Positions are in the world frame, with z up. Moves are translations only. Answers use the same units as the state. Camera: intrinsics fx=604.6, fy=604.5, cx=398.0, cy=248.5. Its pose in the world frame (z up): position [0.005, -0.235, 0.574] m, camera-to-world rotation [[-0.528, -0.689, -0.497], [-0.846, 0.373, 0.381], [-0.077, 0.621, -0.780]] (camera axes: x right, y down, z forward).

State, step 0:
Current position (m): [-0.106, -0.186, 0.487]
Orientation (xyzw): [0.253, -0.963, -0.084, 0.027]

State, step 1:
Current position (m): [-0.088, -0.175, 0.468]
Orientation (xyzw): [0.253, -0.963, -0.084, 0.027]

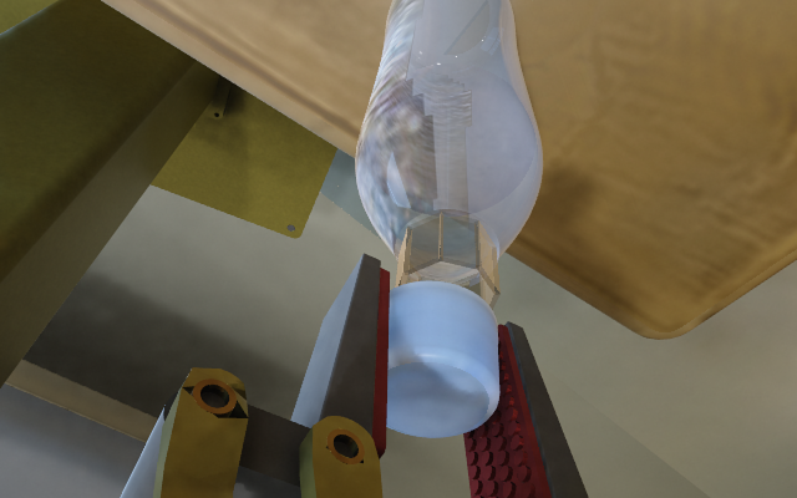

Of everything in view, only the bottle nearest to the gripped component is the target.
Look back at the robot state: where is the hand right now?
[-0.088, -0.175, 0.468]
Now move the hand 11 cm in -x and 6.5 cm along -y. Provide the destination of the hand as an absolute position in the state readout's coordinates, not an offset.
[-0.198, -0.240, 0.468]
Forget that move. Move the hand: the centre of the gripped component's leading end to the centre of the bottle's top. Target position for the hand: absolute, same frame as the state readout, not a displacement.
[-0.086, -0.180, 0.462]
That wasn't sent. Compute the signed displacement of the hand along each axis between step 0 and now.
[0.018, 0.011, -0.019]
